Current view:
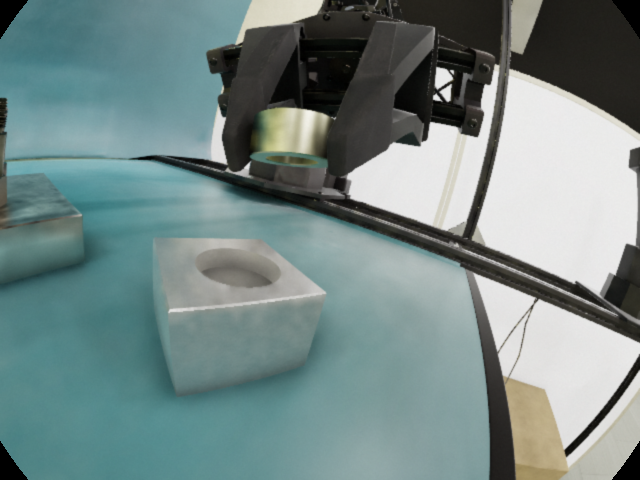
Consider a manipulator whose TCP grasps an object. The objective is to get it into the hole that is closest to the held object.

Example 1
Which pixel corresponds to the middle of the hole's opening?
(238, 265)
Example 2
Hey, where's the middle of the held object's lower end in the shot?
(292, 161)
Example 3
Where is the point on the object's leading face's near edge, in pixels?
(296, 153)
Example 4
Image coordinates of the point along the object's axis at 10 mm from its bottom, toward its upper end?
(295, 128)
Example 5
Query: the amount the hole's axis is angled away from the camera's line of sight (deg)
65.5
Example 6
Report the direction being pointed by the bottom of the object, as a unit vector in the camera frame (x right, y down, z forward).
[-0.10, 0.98, 0.14]
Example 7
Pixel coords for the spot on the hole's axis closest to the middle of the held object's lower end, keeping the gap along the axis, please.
(259, 153)
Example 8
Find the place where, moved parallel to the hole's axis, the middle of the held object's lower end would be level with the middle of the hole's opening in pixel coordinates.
(268, 268)
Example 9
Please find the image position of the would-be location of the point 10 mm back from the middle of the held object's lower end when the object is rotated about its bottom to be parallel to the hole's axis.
(300, 127)
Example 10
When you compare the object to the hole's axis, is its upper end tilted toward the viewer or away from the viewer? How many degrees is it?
9.1 deg away
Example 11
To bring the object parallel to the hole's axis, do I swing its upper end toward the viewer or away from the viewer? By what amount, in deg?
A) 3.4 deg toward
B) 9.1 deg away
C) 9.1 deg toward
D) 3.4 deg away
C
